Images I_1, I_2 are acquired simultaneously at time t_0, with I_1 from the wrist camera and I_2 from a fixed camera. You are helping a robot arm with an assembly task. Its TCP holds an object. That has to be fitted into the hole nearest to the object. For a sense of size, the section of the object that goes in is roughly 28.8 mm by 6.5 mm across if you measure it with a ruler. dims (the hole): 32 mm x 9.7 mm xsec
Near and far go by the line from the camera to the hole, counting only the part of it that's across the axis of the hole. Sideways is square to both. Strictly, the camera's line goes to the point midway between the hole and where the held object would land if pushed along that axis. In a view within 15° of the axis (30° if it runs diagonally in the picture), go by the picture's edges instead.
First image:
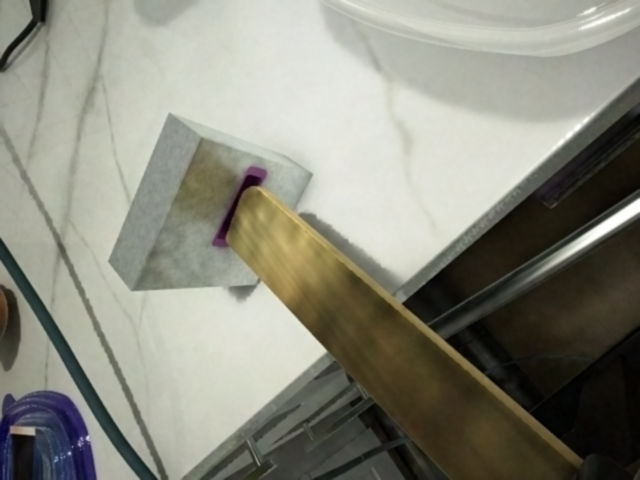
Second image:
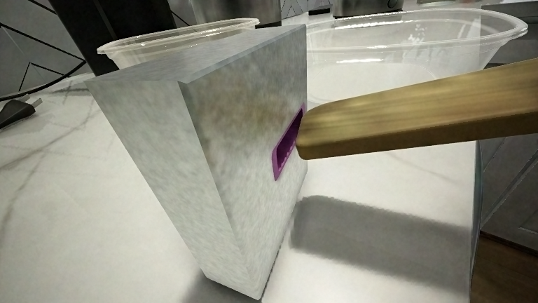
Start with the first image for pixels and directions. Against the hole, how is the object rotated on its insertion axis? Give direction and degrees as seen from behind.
Anticlockwise 2°
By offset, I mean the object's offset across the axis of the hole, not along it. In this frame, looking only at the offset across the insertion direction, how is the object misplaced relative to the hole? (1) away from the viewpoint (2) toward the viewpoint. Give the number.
2
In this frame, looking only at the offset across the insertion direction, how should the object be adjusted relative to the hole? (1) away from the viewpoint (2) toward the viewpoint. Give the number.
1
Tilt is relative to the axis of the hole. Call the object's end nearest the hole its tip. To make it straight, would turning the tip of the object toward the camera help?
Yes
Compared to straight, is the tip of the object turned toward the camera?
No
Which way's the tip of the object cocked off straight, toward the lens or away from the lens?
Away
